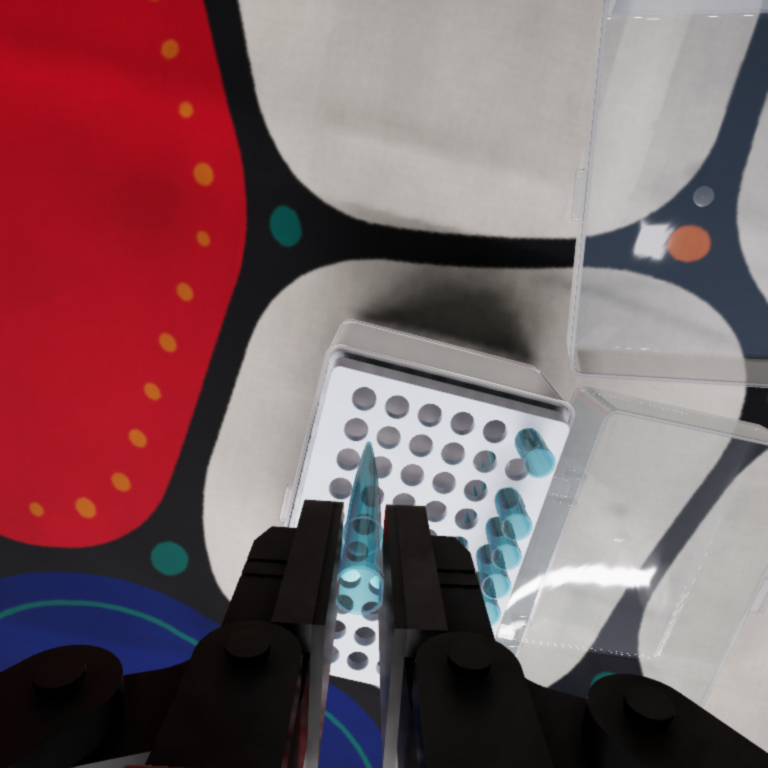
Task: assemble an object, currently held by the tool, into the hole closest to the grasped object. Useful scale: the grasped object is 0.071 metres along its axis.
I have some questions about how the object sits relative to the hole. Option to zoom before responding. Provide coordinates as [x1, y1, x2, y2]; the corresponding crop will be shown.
[320, 360, 480, 520]
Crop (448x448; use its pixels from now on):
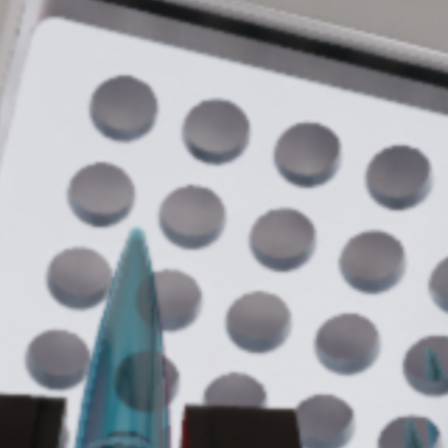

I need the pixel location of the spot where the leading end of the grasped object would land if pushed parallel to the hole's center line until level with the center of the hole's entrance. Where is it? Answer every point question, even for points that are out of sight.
(148, 123)

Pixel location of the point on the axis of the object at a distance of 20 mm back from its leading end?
(131, 314)

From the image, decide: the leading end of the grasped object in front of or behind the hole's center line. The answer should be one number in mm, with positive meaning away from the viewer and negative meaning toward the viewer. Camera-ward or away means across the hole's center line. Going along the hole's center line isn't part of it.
1.4

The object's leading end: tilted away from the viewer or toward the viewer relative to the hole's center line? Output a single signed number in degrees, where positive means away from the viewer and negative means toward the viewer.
2

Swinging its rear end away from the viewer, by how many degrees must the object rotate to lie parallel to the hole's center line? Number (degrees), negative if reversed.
2

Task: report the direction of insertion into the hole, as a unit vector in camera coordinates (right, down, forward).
[0.02, -0.29, 0.96]

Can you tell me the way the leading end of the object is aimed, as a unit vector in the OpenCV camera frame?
[0.00, -0.25, 0.97]

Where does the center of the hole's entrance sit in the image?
(124, 108)

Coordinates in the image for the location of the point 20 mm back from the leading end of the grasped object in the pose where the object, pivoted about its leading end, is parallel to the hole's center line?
(127, 323)

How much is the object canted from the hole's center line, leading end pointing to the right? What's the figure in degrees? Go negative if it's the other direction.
-1

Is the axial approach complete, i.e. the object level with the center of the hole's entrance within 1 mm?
No

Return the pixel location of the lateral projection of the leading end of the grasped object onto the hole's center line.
(108, 217)

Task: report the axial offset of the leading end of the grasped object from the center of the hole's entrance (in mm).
33.0
